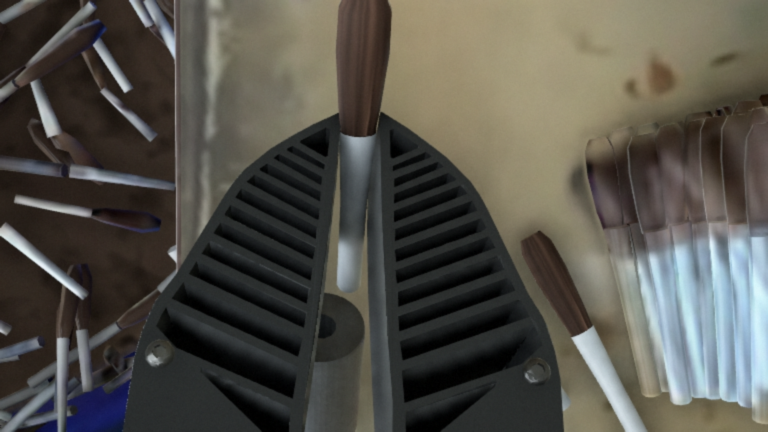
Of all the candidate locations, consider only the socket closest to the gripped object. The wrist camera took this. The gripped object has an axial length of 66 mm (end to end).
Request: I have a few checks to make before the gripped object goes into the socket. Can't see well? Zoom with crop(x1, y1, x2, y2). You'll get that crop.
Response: crop(230, 170, 490, 430)
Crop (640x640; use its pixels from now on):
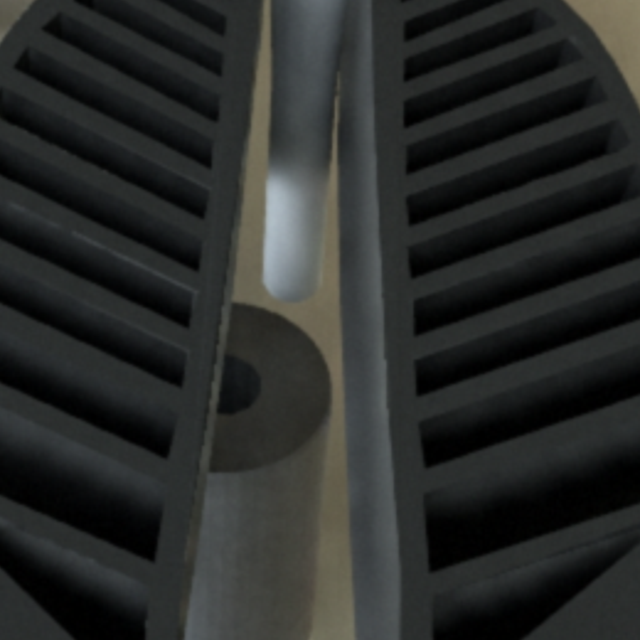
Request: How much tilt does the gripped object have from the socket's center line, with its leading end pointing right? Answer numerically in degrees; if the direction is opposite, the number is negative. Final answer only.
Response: 0
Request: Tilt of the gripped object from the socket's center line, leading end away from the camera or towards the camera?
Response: Away
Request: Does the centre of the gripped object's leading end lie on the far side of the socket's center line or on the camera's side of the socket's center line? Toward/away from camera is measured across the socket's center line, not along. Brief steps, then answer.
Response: Leading end at x=292, y=280, socket at x=223, y=384
Gap along the axis ≈ 2.6 mm
Pushed straight in, it lands at x=290, y=301
Its miss has a component of 85.3 px away from the camera
Scale that way ≈ 10.15 px/mm
Offset = 85.3 / 10.15 = 8.4 mm
=> Far side
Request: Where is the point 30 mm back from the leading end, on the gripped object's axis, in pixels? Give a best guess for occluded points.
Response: x=307, y=11
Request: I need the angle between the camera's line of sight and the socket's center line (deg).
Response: 38 deg
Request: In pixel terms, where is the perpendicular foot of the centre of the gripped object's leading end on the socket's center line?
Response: x=223, y=363
